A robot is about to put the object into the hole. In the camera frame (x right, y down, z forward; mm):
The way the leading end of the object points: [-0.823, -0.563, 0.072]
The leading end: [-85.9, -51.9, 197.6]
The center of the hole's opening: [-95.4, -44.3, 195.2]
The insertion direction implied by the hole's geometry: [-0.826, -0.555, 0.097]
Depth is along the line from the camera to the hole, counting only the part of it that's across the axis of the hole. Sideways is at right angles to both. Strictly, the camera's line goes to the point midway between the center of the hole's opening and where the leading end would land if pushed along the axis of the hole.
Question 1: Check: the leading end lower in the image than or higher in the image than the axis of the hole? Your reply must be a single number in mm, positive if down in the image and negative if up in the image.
-11.8
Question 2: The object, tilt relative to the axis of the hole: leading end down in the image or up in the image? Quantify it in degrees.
0.4° up
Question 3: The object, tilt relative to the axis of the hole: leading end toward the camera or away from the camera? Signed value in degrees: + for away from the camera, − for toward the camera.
-1.5
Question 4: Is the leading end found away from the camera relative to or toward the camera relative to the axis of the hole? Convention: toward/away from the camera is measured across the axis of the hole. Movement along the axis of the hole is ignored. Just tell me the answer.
away
